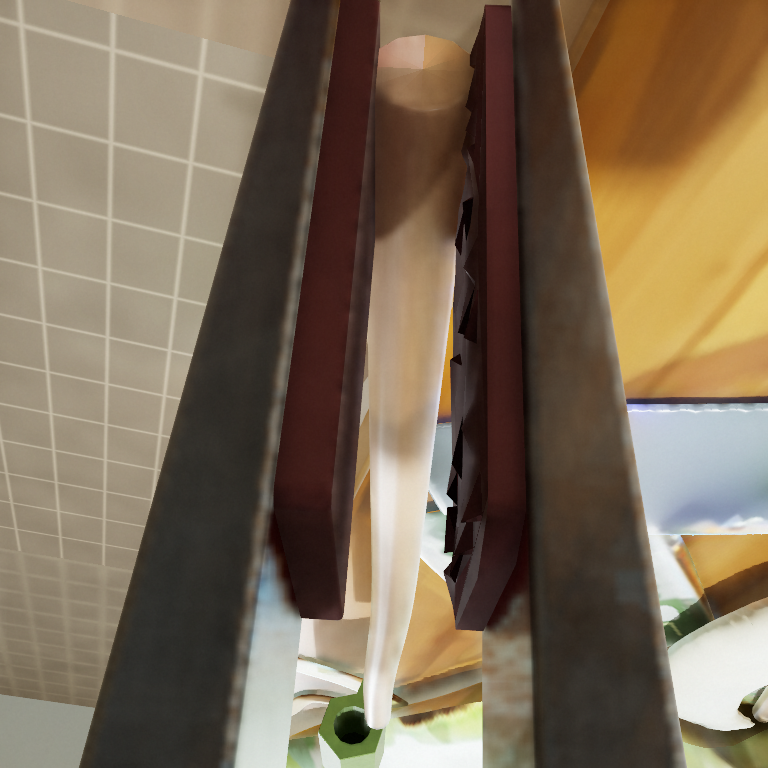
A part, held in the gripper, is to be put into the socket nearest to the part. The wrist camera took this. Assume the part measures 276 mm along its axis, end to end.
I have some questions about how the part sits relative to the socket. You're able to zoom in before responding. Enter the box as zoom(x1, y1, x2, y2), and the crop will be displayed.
zoom(300, 638, 430, 768)
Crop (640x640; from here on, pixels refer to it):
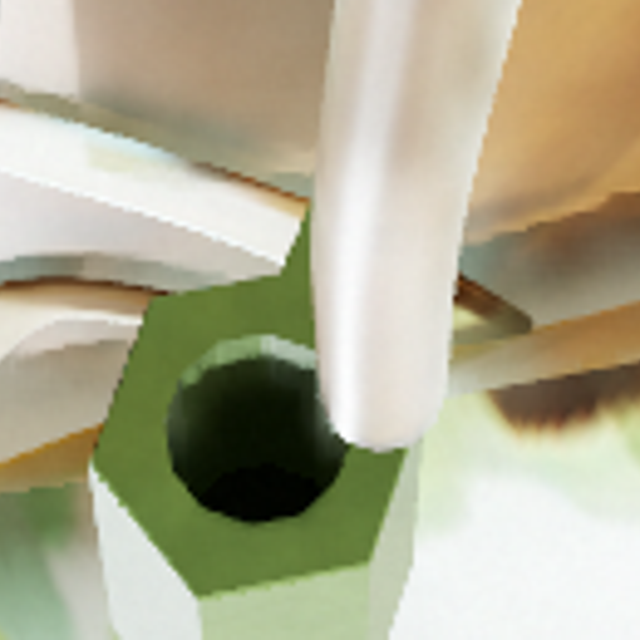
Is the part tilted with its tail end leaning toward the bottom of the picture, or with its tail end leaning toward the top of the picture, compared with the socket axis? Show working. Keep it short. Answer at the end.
Leading end at x=382, y=384
50 mm back along its center line: x=392, y=235
If it were straight, that would be at x=394, y=153
The difference has a component of 80.4 px toward the bottom of the picture
At about 16.33 px/mm, that's 80.4 / 16.33 = 4.9 mm
Its tail end leans asin(4.9 / 50) = 6° that way, so its leading end points toward the top of the picture
Final answer: Down
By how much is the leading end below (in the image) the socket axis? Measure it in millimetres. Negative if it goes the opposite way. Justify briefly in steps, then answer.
Leading end at x=382, y=384, socket at x=258, y=428
Gap along the axis ≈ 23.4 mm
Pushed straight in, it lands at x=378, y=473
Its miss has a component of 44.2 px toward the bottom of the picture
Scale that way ≈ 13.71 px/mm
Offset = 44.2 / 13.71 = 3.2 mm
Final answer: 3.2
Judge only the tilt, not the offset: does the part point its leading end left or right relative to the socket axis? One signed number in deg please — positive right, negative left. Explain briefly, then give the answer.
Leading end at x=382, y=384
50 mm back along its center line: x=392, y=235
If it were straight, that would be at x=394, y=153
The difference has a component of 2.0 px left
At about 16.24 px/mm, that's 2.0 / 16.24 = 0.1 mm
Its tail end leans asin(0.1 / 50) = 0° that way
Final answer: 0
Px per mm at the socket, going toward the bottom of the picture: 13.6
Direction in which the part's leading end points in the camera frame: [-0.02, 0.51, 0.86]
